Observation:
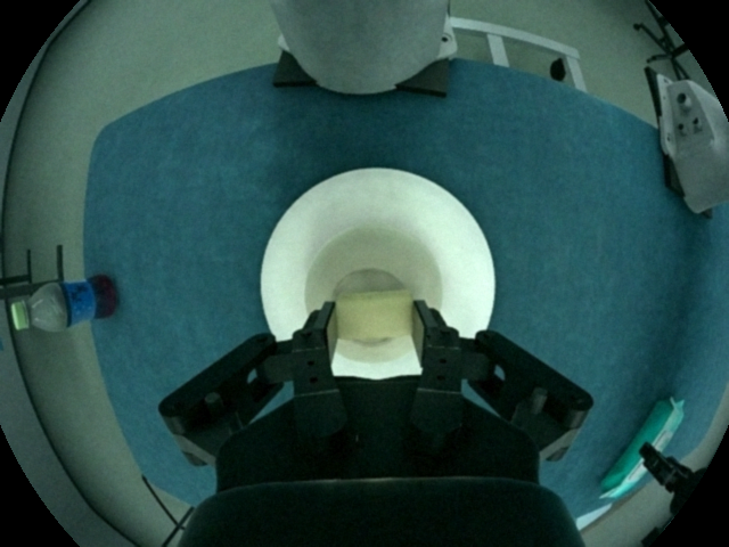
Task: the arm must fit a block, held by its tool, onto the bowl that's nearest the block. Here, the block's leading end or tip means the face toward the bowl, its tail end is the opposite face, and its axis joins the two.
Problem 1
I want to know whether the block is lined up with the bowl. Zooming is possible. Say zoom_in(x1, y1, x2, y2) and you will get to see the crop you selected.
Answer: zoom_in(280, 230, 450, 400)
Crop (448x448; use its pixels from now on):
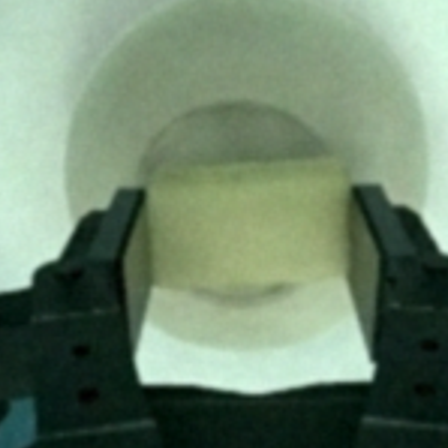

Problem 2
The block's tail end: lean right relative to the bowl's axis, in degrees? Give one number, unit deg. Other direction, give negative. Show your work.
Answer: Leading end at [248, 211]
10 mm back along its center line: [249, 227]
If it were straight, that would be at [246, 223]
The difference has a component of 3.2 px right
At about 4.69 px/mm, that's 3.2 / 4.69 = 0.7 mm
Its tail end leans asin(0.7 / 10) = 4° that way, so its leading end points left
Final answer: 4

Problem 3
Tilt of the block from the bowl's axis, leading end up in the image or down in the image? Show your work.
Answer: Leading end at [248, 211]
10 mm back along its center line: [249, 227]
If it were straight, that would be at [246, 223]
The difference has a component of 4.3 px down in the image
At about 4.53 px/mm, that's 4.3 / 4.53 = 0.9 mm
Its tail end leans asin(0.9 / 10) = 5° that way, so its leading end points up in the image
Final answer: Up

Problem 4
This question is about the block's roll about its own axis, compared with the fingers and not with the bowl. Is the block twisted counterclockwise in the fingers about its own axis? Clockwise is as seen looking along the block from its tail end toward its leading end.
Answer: Yes

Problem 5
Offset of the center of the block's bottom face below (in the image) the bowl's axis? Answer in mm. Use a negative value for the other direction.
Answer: -1.0
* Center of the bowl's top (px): [235, 205]
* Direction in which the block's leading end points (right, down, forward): [0.02, -0.20, 0.98]

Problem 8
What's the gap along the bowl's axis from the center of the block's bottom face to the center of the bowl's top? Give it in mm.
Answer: Hard to tell when looking along the axis: roughly 5 to 23 mm. A side view would settle it.
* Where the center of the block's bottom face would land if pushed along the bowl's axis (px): [250, 202]
